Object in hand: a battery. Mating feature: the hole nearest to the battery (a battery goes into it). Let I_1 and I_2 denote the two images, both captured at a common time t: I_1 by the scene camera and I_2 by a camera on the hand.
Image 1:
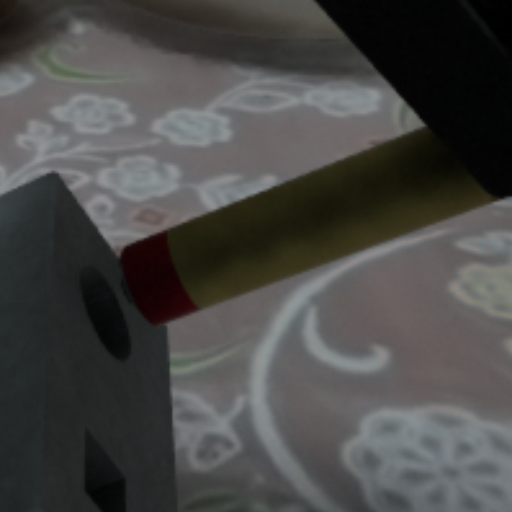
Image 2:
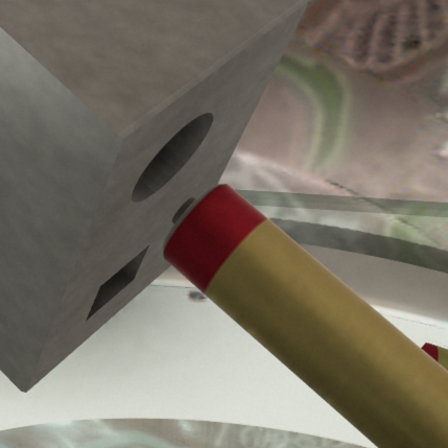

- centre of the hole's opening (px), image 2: (173, 157)
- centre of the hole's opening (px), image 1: (105, 312)
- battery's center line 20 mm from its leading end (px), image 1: (284, 230)
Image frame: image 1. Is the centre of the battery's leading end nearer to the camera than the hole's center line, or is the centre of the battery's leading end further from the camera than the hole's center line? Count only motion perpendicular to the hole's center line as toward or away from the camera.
nearer
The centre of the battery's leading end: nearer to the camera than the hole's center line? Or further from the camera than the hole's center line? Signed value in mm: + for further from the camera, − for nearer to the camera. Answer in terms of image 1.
-3.1
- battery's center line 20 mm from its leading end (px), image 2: (327, 335)
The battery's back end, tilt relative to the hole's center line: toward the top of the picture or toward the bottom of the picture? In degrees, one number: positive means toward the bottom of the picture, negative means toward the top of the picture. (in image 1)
1
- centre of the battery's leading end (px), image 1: (127, 291)
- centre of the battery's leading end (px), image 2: (182, 209)
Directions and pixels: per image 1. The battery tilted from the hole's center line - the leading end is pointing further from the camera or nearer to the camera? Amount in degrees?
nearer, 1 deg
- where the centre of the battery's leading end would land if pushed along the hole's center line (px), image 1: (93, 305)
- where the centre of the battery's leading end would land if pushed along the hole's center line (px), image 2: (151, 180)
